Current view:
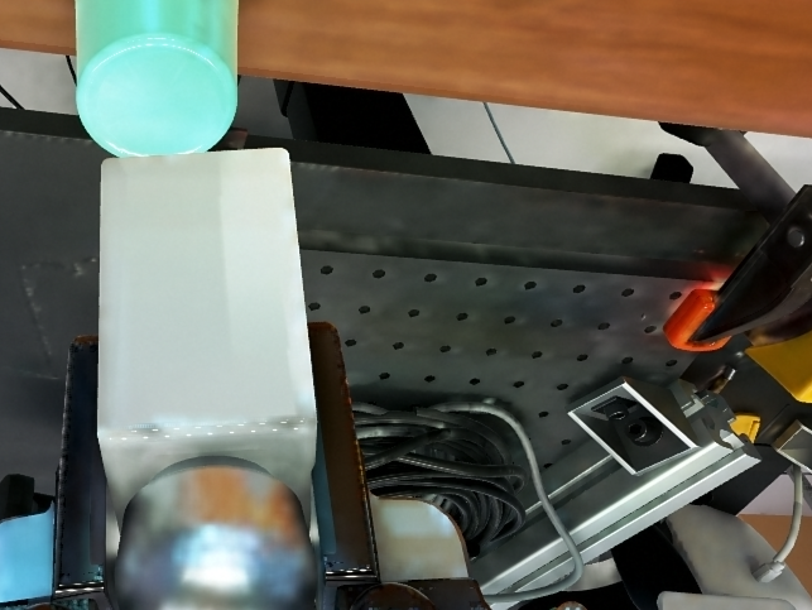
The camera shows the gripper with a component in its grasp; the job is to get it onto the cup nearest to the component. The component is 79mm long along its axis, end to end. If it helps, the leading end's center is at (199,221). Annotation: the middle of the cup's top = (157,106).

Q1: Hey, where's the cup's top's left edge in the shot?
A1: (77,108)
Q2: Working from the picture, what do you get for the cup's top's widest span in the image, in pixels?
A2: 159
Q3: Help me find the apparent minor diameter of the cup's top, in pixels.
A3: 129
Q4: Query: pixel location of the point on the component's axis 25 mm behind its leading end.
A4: (203,317)
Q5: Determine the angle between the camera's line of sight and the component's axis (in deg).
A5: 41
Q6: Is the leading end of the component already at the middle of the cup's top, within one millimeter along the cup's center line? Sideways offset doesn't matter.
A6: no
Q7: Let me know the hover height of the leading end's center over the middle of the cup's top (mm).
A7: 40.1
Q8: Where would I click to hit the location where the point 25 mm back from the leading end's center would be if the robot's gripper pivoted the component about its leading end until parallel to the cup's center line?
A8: (205,321)
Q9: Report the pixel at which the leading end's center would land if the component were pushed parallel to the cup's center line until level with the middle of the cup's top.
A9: (192,104)
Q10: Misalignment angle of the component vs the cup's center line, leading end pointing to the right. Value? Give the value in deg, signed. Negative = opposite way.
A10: +1
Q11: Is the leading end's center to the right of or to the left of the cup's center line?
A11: right
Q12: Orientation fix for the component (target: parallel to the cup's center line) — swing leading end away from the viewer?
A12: no
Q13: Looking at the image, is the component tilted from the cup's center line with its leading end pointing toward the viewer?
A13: no
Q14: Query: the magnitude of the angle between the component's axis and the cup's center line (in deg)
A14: 3
